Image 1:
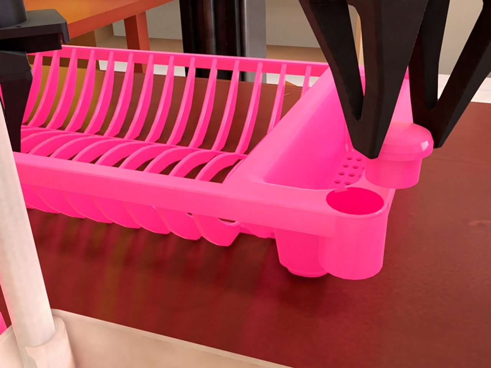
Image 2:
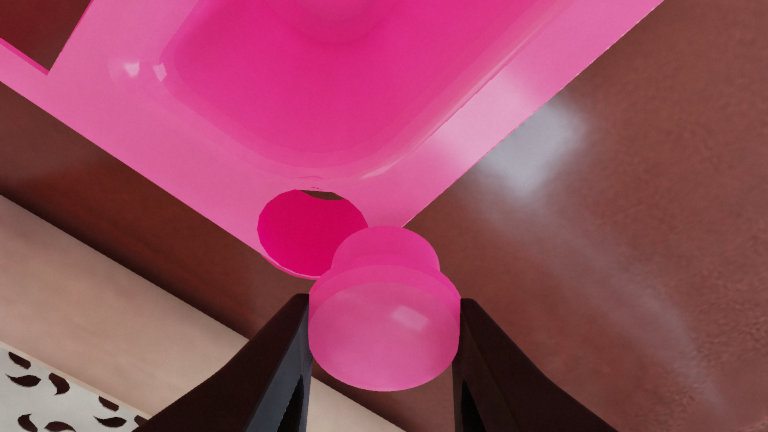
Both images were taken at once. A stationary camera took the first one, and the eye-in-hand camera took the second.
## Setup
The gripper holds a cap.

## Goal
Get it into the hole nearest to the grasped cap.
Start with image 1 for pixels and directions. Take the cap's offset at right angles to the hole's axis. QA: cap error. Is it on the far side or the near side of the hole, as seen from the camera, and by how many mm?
Far side, 7 mm

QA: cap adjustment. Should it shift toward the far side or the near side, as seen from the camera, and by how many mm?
Near side, 7 mm

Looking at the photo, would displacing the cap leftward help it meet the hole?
Yes
